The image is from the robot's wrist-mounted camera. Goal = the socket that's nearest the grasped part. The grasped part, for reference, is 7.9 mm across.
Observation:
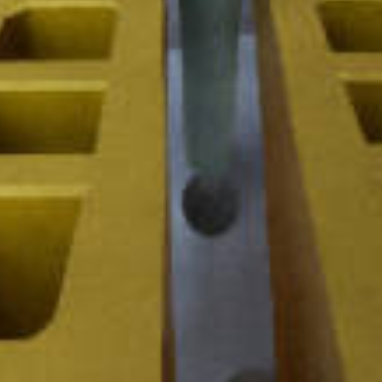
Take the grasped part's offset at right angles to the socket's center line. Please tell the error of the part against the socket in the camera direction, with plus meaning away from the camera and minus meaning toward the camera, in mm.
+3.7 mm
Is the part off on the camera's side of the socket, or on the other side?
the other side
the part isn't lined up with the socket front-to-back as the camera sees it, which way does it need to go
forward, toward the camera
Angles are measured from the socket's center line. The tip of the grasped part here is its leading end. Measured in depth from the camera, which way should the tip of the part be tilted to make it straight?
Toward the camera
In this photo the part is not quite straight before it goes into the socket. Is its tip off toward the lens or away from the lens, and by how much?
Away from the lens, 4°
